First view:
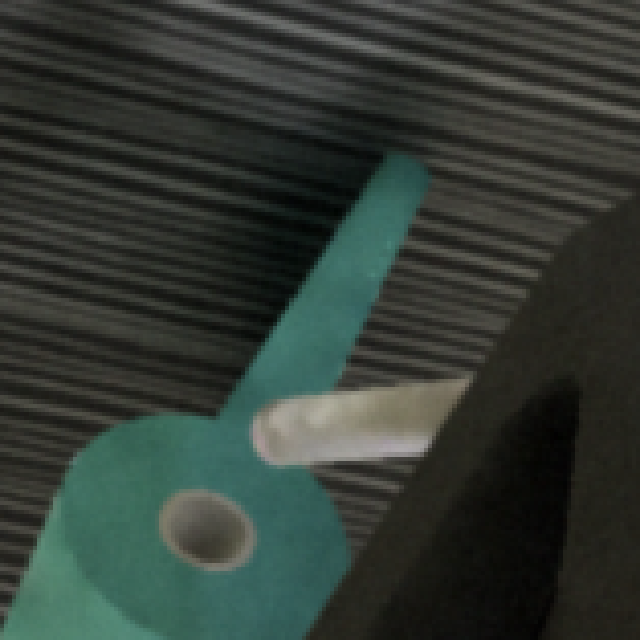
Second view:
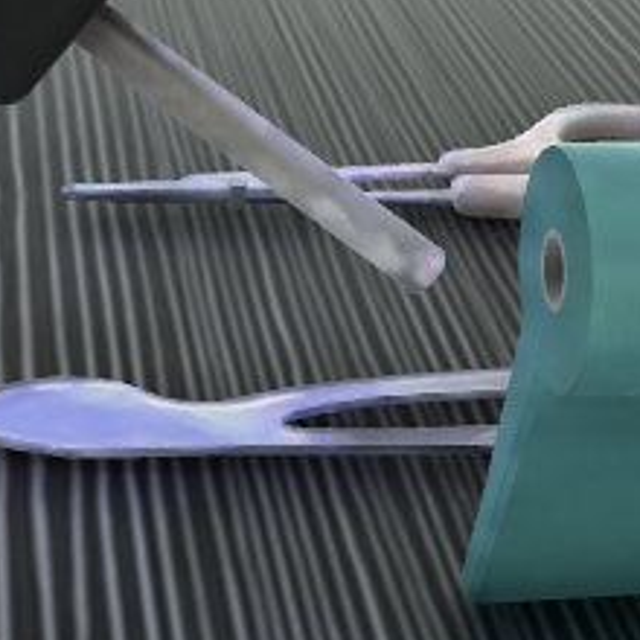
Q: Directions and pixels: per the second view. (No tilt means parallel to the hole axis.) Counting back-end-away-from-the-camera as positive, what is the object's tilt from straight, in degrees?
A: -5 degrees
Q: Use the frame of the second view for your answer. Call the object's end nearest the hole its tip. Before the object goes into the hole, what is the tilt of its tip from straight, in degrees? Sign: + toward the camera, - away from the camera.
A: -5°
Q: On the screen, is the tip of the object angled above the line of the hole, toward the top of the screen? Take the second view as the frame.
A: No
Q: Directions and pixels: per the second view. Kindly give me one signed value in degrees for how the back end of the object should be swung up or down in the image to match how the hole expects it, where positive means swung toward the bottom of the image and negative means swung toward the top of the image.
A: +36°
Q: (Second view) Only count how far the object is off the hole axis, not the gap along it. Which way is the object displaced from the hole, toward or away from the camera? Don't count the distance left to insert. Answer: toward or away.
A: away
